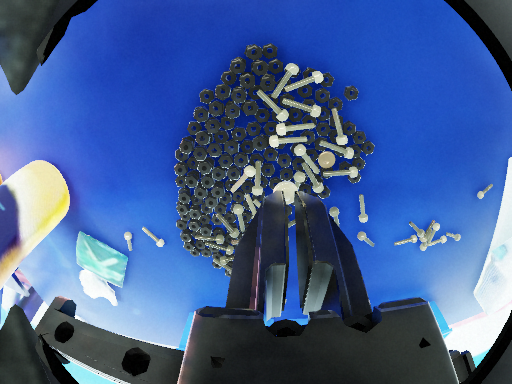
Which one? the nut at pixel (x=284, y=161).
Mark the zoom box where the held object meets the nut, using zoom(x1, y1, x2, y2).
zoom(240, 130, 340, 230)
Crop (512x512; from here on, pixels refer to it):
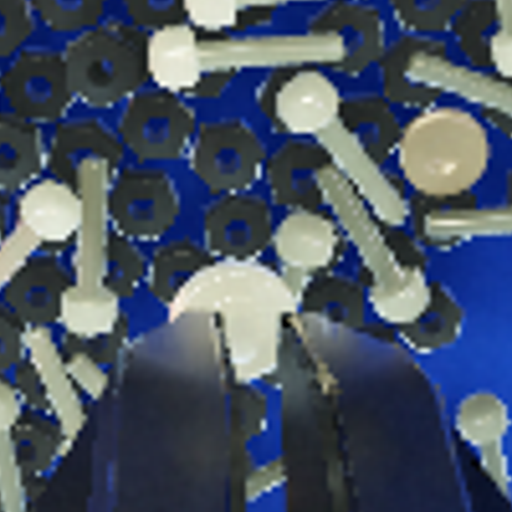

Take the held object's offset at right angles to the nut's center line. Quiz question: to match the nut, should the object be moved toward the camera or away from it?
Toward it

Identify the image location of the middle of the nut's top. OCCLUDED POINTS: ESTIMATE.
(228, 161)

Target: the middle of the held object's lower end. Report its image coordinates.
(233, 318)

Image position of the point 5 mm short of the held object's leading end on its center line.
(237, 344)

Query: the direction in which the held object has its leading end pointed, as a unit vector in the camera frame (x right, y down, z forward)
[0.05, -0.46, 0.89]

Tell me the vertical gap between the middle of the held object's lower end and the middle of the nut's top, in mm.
26

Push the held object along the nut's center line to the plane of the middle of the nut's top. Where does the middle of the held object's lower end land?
(216, 206)

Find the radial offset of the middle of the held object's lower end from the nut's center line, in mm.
5
